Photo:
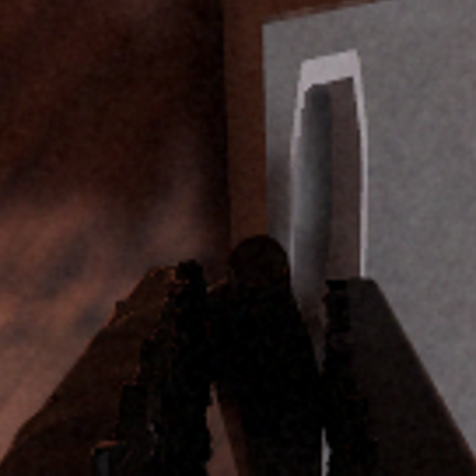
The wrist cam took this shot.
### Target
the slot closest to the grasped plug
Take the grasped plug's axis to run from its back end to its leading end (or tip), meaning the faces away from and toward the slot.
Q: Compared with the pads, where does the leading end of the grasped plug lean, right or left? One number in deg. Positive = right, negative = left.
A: -22

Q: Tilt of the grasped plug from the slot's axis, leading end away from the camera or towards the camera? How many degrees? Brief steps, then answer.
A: Leading end at (240, 317)
10 mm back along its center line: (271, 408)
If it were straight, that would be at (269, 395)
The difference has a component of 13.7 px away from the camera
At about 6.7 px/mm, that's 13.7 / 6.7 = 2.0 mm
Its back end leans asin(2.0 / 10) = 12° that way, so its leading end points towards the camera
Answer: Towards, 12°
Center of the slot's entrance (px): (328, 240)
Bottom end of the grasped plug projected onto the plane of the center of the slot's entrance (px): (230, 288)
